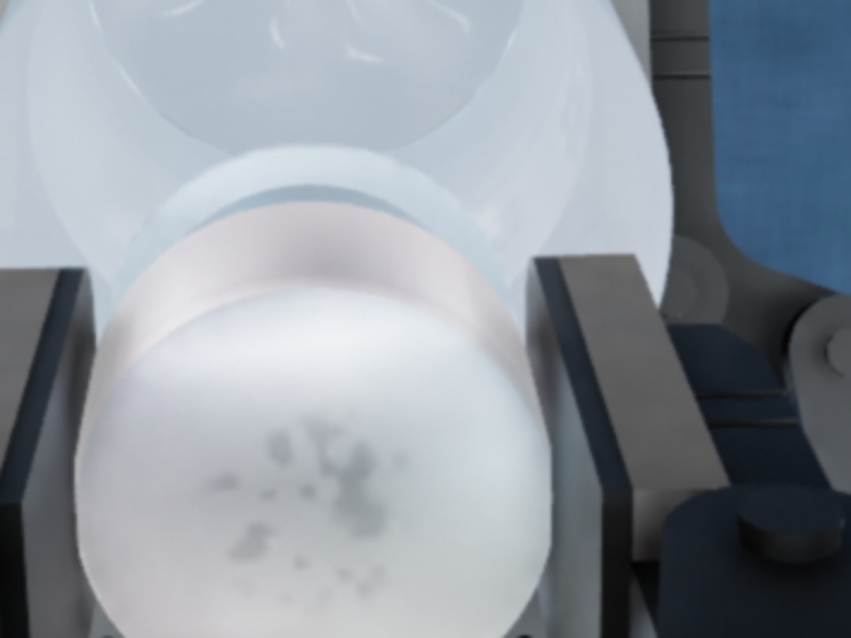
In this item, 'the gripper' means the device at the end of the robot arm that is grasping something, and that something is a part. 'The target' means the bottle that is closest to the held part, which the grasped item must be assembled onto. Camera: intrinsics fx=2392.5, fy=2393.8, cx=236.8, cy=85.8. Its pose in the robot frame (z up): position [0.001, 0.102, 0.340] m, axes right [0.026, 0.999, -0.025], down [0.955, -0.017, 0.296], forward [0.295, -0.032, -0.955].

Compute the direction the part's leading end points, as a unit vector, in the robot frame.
[0.01, -0.01, -1.00]
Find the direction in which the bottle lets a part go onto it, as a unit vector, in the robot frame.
[0.00, 0.00, -1.00]
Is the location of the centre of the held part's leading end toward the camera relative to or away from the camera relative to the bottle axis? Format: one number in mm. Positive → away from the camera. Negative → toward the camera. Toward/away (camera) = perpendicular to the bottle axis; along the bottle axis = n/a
-2.8
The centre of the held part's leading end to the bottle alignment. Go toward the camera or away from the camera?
Away
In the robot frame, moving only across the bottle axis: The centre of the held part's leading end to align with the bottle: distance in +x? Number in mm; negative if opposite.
+2.8
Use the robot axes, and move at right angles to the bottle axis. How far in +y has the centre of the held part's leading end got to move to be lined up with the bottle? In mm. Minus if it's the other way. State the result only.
0.0
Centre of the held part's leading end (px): x=310, y=410
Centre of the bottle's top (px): x=310, y=343
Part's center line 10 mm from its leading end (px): x=312, y=476
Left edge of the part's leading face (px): x=87, y=412
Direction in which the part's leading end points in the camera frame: [0.02, -0.29, 0.96]
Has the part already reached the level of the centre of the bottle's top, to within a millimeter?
No
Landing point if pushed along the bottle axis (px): x=309, y=308
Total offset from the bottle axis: 2.8 mm
